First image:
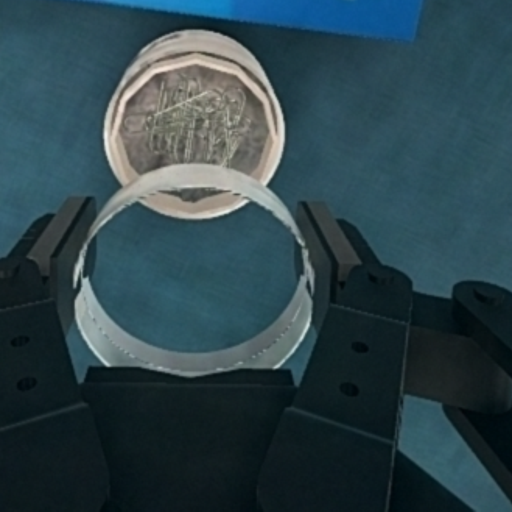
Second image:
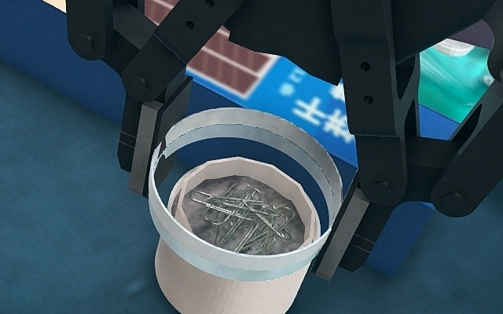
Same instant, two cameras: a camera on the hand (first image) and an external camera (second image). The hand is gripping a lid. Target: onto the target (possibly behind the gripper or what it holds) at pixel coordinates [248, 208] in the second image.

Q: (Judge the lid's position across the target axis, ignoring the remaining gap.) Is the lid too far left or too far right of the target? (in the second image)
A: left

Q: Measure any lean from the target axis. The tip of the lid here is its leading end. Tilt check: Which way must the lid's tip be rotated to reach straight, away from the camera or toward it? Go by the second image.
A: The tip must be rotated 1.9° toward the camera.

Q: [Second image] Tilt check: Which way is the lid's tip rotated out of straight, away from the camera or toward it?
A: The tip is rotated 1.9° away from the camera.

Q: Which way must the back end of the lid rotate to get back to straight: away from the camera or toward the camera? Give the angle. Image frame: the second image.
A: Away from the camera, 1.9°

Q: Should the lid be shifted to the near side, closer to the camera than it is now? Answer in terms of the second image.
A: No

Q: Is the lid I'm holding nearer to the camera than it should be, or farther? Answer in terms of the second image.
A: It's nearer than it should be.
